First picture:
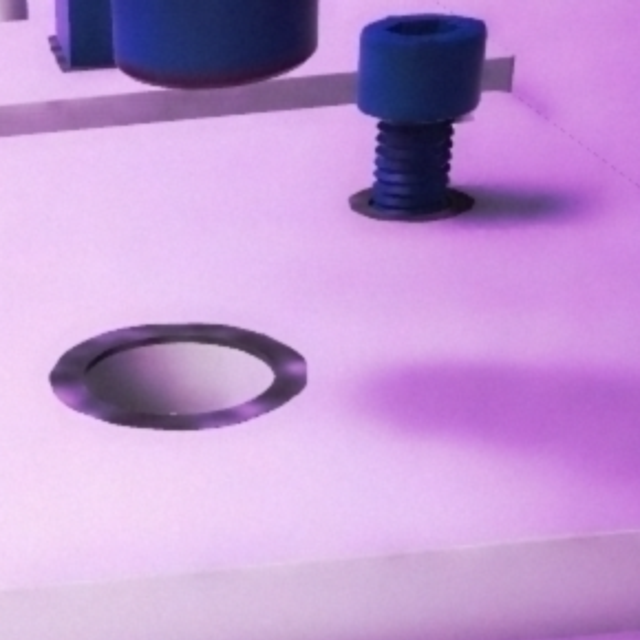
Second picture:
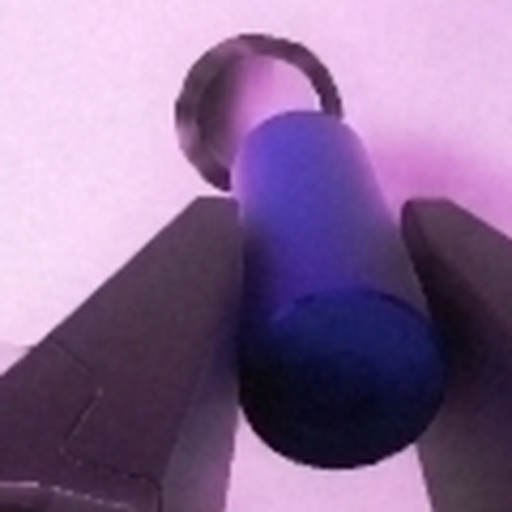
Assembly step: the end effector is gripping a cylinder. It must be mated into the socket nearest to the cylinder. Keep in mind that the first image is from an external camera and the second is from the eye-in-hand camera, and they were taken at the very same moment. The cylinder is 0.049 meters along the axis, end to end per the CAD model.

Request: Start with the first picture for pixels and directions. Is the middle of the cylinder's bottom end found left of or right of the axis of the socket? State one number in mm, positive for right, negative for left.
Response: +2.8
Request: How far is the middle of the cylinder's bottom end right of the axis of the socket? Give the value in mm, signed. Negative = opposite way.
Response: +2.8
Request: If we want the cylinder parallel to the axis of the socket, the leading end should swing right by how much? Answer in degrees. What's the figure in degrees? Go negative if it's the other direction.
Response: -1.8
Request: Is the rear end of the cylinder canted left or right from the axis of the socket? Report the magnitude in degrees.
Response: left, 1.8°
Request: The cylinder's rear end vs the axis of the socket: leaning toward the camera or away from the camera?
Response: toward
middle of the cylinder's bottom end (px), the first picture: (215, 57)
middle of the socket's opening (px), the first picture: (178, 373)
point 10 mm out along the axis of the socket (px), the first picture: (178, 263)
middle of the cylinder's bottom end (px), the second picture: (301, 175)
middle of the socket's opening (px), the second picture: (259, 118)
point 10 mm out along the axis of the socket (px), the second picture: (265, 135)
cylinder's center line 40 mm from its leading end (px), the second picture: (333, 332)
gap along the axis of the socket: 26.7 mm
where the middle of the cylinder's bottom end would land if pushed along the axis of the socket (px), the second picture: (279, 123)
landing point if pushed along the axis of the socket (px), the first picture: (210, 373)
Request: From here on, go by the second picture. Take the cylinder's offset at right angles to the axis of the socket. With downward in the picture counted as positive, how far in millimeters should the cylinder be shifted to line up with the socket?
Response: -0.8 mm
